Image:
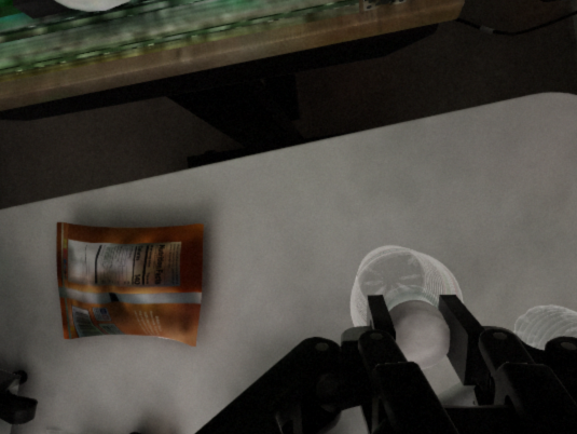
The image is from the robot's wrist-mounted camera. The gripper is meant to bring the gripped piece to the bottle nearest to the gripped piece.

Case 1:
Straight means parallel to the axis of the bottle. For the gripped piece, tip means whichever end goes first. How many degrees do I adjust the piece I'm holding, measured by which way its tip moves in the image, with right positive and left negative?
5°
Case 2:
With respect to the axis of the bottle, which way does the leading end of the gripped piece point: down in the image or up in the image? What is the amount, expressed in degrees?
14° up
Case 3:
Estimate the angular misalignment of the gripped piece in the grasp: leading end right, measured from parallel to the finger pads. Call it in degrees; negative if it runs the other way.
0
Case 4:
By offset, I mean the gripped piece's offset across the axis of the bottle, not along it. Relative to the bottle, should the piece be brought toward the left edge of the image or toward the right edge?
It should be brought toward the right edge.
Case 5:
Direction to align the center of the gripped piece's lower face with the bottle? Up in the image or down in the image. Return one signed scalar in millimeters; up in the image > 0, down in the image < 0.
1
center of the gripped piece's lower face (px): (413, 329)
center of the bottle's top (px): (412, 320)
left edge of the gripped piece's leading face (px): (381, 329)
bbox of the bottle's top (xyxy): [382, 291, 443, 349]
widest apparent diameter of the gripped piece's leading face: 64 px
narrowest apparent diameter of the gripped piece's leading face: 56 px
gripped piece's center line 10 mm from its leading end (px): (418, 341)
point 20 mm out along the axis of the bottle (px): (418, 332)
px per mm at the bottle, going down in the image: 2.1
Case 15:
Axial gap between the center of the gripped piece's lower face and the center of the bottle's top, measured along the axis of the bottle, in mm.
Unclear from nearly end-on: roughly 9 to 28 mm. A look from the side would help.
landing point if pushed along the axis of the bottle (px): (409, 322)
